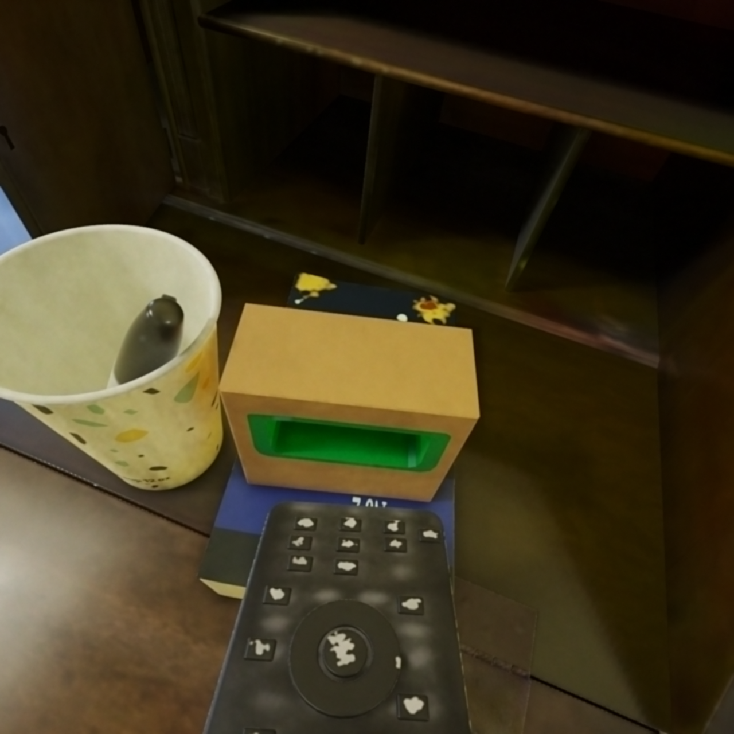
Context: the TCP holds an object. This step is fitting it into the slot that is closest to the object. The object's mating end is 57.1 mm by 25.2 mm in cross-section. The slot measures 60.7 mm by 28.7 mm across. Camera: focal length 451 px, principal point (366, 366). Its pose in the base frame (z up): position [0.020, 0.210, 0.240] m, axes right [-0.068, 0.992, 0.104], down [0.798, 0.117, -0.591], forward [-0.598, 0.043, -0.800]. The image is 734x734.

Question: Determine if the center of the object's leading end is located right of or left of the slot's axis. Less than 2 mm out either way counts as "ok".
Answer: Right
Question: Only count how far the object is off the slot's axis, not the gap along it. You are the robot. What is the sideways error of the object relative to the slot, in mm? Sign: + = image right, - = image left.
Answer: +5.7 mm
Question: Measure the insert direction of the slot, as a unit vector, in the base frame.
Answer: [-1.00, 0.00, 0.00]
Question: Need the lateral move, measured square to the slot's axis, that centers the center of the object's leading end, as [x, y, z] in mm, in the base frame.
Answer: [0.0, -5.7, 0.0]
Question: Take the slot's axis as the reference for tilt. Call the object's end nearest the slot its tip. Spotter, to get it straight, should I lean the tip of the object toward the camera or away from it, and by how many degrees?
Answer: Toward the camera, 24°
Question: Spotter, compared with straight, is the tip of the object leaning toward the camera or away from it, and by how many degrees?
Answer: Away from the camera, 24°
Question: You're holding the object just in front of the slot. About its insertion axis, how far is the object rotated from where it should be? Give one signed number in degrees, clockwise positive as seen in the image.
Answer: -4°
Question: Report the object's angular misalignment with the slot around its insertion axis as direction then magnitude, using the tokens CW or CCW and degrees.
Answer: CCW 4
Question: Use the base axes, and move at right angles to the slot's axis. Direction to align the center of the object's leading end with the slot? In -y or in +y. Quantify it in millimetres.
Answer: -y, 5.7 mm
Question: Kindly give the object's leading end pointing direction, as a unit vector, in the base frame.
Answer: [-0.92, 0.02, -0.40]
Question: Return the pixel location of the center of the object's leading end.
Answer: (355, 527)
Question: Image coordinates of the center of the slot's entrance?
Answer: (347, 445)
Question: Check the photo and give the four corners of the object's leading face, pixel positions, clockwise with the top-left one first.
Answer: (277, 498), (435, 508), (427, 554), (280, 545)
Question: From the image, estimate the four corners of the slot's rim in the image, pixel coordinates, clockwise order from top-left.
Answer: (265, 418), (432, 436), (418, 468), (271, 453)
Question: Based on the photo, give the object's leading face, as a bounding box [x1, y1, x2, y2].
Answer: [277, 498, 435, 554]
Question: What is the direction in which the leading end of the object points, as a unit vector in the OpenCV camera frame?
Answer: [0.04, -0.49, 0.87]
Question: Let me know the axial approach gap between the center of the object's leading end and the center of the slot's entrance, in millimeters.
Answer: 30.9 mm
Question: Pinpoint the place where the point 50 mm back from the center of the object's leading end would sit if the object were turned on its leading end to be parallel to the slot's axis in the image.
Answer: (340, 708)
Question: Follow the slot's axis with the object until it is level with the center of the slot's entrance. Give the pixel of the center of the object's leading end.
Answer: (361, 446)
